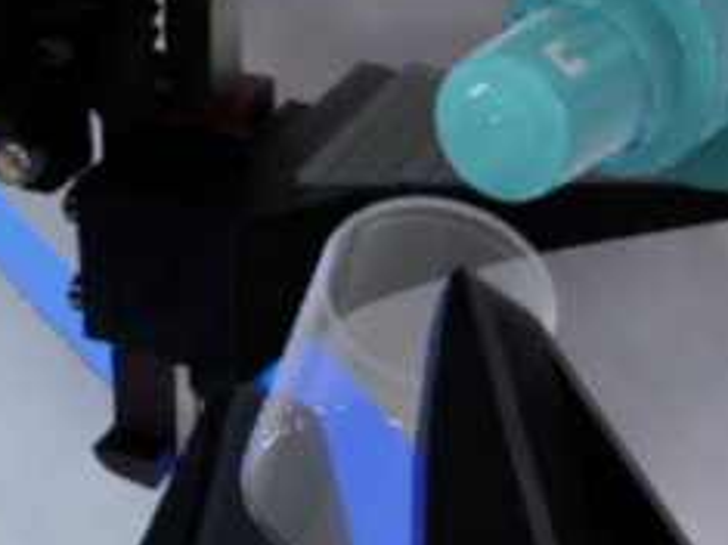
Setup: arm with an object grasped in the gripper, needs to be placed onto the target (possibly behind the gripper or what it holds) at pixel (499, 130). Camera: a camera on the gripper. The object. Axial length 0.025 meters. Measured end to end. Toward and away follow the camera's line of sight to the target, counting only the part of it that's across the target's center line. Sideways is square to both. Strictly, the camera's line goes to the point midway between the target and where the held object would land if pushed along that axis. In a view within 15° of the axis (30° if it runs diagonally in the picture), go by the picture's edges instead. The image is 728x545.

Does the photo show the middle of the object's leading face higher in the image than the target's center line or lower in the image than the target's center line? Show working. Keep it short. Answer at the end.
Leading end at (437,296), target at (499,130)
Gap along the axis ≈ 18.6 mm
Pushed straight on, it lands at (540,216)
Its miss has a component of 94.2 px down in the image
Scale that way ≈ 10.78 px/mm
Offset = 94.2 / 10.78 = 8.7 mm
So: lower
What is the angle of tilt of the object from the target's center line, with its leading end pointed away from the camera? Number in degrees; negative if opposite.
+7
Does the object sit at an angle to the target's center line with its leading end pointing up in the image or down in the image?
up
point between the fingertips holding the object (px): (386,357)
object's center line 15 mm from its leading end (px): (397,414)
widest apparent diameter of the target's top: 159 px
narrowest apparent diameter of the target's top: 126 px
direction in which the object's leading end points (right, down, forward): [0.16, -0.62, 0.77]
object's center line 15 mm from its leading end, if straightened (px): (336,373)
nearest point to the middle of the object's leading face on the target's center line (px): (390,202)
